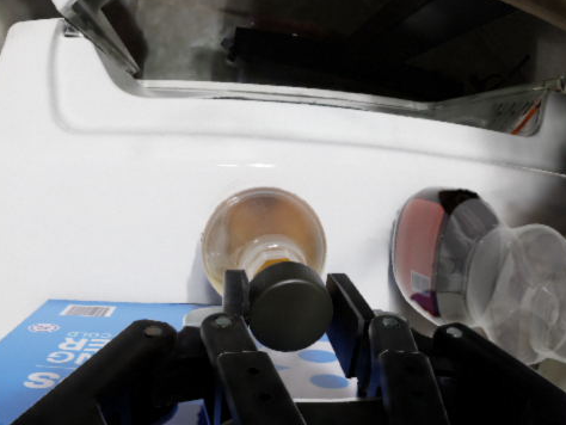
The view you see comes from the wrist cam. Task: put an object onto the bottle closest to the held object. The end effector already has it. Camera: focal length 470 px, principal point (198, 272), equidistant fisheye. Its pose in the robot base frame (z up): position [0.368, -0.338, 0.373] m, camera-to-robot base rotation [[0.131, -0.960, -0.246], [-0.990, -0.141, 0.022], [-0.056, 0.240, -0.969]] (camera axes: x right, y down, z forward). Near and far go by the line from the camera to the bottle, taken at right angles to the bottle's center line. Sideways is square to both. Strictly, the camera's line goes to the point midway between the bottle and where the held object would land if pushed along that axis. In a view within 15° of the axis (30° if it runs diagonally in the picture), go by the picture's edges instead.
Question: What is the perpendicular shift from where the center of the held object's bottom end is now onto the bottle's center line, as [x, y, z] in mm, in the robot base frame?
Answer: [0.3, 0.2, 0.0]
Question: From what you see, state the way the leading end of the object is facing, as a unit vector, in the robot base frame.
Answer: [0.18, 0.07, -0.98]
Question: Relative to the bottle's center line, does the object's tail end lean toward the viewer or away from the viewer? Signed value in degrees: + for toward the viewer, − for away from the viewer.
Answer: -11
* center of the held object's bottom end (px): (285, 299)
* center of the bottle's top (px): (279, 283)
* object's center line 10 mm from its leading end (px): (290, 313)
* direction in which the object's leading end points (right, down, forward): [0.01, -0.42, 0.91]
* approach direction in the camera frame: [0.06, -0.24, 0.97]
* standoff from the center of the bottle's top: 19.8 mm
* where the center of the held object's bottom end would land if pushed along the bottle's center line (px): (279, 284)
